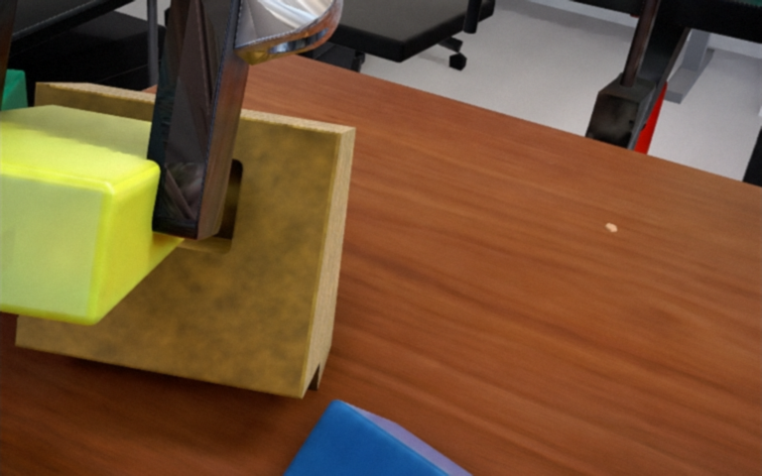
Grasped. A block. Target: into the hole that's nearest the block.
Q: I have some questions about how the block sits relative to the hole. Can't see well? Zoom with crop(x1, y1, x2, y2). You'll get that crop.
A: crop(0, 0, 410, 410)
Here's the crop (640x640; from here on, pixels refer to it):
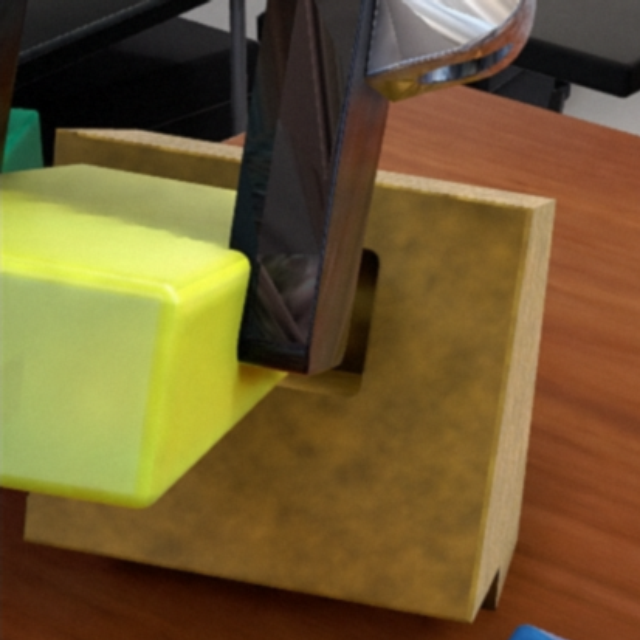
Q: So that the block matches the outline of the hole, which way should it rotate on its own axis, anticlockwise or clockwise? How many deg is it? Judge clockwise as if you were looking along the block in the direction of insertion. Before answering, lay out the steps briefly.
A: Across its leading end, its midline runs from (194, 323) to (210, 184)
Matched to the hole, that would run from (195, 323) to (208, 184)
So it's rolled about 1° clockwise
Final answer: Anticlockwise, 1°
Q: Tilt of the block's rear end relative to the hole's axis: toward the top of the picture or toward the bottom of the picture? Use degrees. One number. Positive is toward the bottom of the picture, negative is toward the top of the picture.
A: +3
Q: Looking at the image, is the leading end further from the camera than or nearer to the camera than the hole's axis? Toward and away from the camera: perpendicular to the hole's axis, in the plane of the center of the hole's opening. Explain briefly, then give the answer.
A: Leading end at (202, 254), hole at (241, 304)
Gap along the axis ≈ 18.2 mm
Pushed straight in, it lands at (259, 241)
Its miss has a component of 37.2 px nearer to the camera
Scale that way ≈ 7.92 px/mm
Offset = 37.2 / 7.92 = 4.7 mm
Final answer: Nearer
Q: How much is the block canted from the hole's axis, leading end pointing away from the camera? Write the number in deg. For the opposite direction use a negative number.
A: +5
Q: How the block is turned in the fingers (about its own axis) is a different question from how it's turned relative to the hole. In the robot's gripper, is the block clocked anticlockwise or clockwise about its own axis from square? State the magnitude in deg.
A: 0°
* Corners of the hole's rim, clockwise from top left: (119, 206), (380, 251), (361, 400), (106, 355)
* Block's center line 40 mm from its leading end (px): (55, 316)
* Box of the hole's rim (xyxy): [106, 206, 380, 400]
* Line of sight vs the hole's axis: 21°
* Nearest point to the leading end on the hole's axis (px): (182, 325)
